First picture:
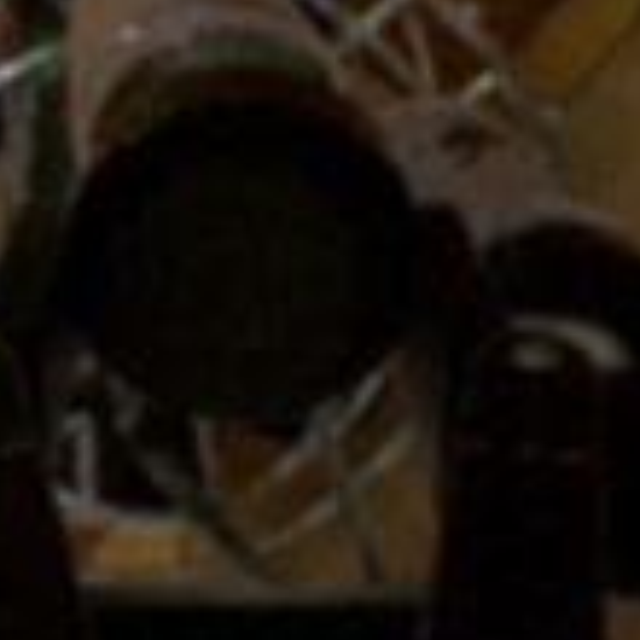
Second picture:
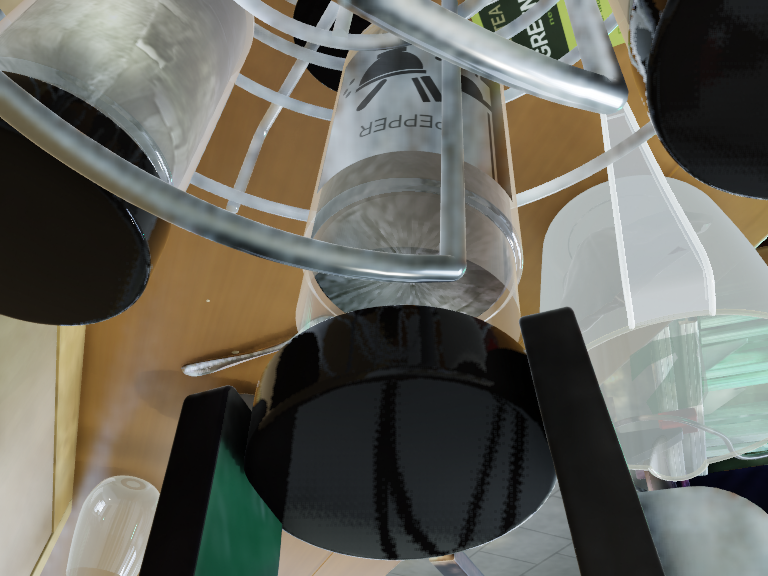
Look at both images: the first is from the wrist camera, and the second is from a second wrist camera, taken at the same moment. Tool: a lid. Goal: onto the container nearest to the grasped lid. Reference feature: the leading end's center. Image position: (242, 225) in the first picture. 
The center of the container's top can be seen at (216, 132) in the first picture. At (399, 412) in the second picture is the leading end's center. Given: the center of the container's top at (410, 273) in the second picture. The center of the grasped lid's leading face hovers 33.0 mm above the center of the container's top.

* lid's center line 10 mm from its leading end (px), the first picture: (243, 263)
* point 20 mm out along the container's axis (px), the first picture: (231, 176)
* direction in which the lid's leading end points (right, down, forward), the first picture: [-0.04, -0.38, 0.92]
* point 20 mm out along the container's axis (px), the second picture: (405, 355)
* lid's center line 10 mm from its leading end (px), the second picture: (402, 467)
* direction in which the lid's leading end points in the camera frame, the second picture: [-0.02, -0.63, 0.78]
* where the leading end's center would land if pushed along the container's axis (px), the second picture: (408, 265)
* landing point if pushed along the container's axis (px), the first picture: (214, 145)
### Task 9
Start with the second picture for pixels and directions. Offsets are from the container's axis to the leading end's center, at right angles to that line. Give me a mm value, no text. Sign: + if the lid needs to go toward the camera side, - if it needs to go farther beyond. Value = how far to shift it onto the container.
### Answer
-2.0
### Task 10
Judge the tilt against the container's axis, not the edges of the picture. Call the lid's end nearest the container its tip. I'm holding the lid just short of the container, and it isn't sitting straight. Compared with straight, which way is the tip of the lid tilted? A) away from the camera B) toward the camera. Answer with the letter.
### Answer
A
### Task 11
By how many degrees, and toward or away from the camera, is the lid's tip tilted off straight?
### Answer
7.2 degrees, away from the camera.
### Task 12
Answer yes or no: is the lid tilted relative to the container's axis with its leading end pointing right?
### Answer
no
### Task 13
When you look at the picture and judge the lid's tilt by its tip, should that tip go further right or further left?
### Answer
The tip should go further right.
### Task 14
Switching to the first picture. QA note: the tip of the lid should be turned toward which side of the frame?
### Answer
Left
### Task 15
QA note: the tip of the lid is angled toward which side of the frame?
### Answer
Right
